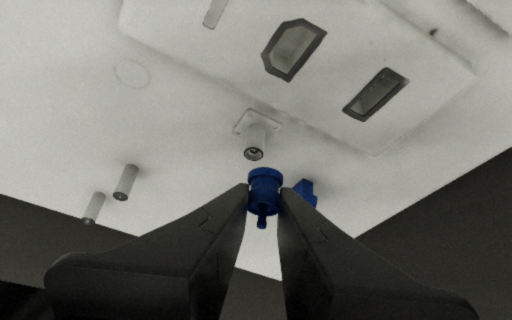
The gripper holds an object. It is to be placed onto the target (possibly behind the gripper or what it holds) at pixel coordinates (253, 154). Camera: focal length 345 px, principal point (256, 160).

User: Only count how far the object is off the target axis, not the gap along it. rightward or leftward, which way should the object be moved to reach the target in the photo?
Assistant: leftward

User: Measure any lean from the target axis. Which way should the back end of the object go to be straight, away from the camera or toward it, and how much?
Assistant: Toward the camera, 9.8 degrees.
